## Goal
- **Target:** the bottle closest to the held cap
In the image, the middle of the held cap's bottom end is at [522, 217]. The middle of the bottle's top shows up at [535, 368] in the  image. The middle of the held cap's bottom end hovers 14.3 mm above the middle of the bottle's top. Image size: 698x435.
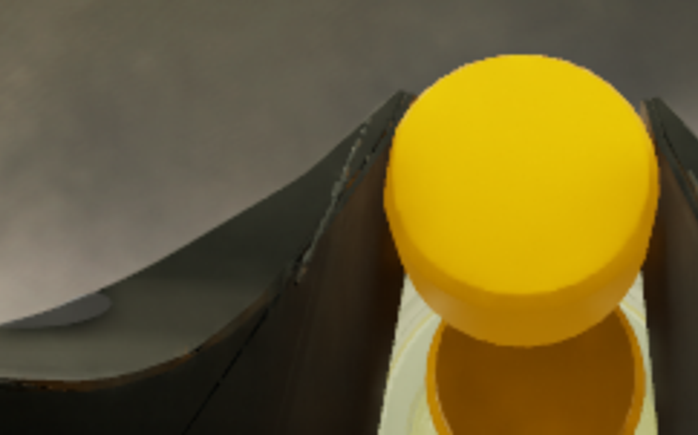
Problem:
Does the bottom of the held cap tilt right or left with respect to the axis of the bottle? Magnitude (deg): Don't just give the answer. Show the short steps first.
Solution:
Bottom at [522, 217]
10 mm back along its center line: [520, 186]
If it were straight, that would be at [521, 195]
The difference has a component of 0.8 px left
At about 8.24 px/mm, that's 0.8 / 8.24 = 0.1 mm
Its upper end leans asin(0.1 / 10) = 1° that way, so its bottom points right
Answer: right, 1 degree
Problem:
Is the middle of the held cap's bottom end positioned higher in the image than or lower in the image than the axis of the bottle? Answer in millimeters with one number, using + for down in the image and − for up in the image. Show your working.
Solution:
Bottom at [522, 217], bottle at [535, 368]
Gap along the axis ≈ 14.3 mm
Pushed straight on, it lands at [523, 244]
Its miss has a component of 123.6 px up in the image
Scale that way ≈ 7.47 px/mm
Offset = 123.6 / 7.47 = 16.5 mm
Answer: -16.5
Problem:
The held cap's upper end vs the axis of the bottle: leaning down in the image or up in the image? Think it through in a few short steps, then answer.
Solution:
Bottom at [522, 217]
10 mm back along its center line: [520, 186]
If it were straight, that would be at [521, 195]
The difference has a component of 9.1 px up in the image
At about 8.07 px/mm, that's 9.1 / 8.07 = 1.1 mm
Its upper end leans asin(1.1 / 10) = 6° that way, so its bottom points down in the image
Answer: up
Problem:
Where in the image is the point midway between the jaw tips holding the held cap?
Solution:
[526, 85]
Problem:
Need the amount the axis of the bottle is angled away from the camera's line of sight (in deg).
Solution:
7 degrees
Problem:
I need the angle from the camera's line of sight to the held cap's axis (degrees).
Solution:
22 degrees
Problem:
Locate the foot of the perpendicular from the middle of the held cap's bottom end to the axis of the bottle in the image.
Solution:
[536, 352]
